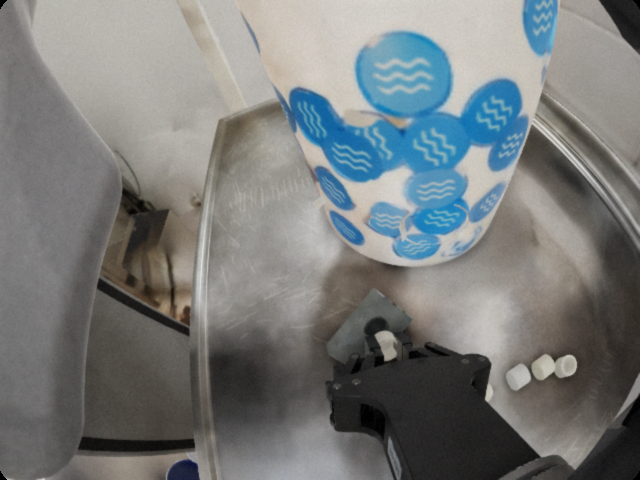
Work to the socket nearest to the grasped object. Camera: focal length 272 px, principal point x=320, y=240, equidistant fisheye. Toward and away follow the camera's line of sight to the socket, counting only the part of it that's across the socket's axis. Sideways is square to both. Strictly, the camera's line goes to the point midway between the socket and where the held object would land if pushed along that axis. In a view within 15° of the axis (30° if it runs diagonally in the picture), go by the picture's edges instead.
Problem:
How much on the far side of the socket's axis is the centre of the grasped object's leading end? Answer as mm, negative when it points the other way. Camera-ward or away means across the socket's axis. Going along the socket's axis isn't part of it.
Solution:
12
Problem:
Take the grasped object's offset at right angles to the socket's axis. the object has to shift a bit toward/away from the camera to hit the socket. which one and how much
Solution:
toward, 12 mm
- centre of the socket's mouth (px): x=376, y=329
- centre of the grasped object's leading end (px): x=382, y=341
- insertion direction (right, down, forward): [-0.07, -0.09, 0.99]
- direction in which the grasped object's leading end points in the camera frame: [-0.03, -0.13, 0.99]
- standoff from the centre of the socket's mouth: 1 mm
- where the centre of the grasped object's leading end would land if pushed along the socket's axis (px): x=382, y=340
